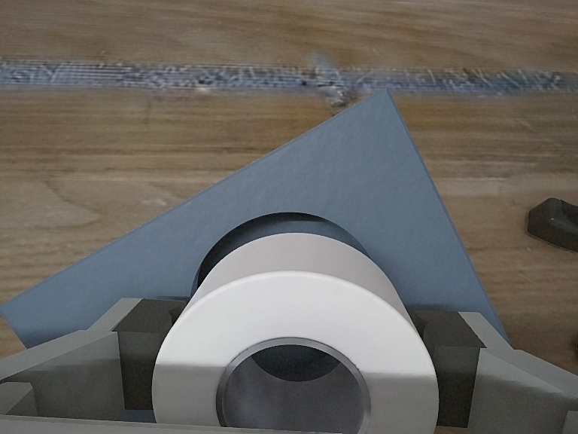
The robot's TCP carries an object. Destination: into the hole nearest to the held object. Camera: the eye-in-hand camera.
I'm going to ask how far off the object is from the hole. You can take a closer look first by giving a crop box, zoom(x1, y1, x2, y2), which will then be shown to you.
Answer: zoom(150, 84, 500, 434)
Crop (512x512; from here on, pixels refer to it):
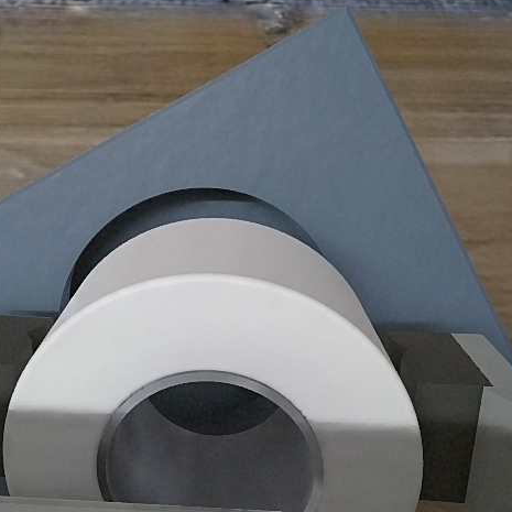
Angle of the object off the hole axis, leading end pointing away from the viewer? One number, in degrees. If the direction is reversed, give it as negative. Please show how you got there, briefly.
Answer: Leading end at (214, 367)
20 mm back along its center line: (210, 447)
If it were straight, that would be at (232, 435)
The difference has a component of 7.2 px away from the viewer
At about 6.82 px/mm, that's 7.2 / 6.82 = 1.1 mm
Its tail end leans asin(1.1 / 20) = 3° that way, so its leading end points toward the viewer
Answer: -3
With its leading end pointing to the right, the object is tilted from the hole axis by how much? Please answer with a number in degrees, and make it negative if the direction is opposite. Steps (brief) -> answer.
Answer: Leading end at (214, 367)
20 mm back along its center line: (210, 447)
If it were straight, that would be at (232, 435)
The difference has a component of 24.5 px to the left
At about 7.48 px/mm, that's 24.5 / 7.48 = 3.3 mm
Its tail end leans asin(3.3 / 20) = 9° that way, so its leading end points to the right
Answer: 9
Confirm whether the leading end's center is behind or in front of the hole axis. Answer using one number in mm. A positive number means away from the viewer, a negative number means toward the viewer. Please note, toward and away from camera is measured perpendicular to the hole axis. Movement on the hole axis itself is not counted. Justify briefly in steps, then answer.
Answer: Leading end at (214, 367), hole at (202, 327)
Gap along the axis ≈ 12.6 mm
Pushed straight in, it lands at (207, 338)
Its miss has a component of 11.4 px away from the viewer
Scale that way ≈ 4.95 px/mm
Offset = 11.4 / 4.95 = 2.3 mm
Answer: 2.3
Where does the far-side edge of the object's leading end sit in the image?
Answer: (249, 498)
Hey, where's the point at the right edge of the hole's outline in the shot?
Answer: (337, 291)
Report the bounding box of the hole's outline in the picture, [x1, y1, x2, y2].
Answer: [58, 187, 339, 457]
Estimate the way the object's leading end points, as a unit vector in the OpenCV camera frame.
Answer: [0.05, -0.23, 0.97]
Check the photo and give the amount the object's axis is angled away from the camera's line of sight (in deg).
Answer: 31°
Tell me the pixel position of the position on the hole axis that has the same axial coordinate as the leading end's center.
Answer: (209, 356)
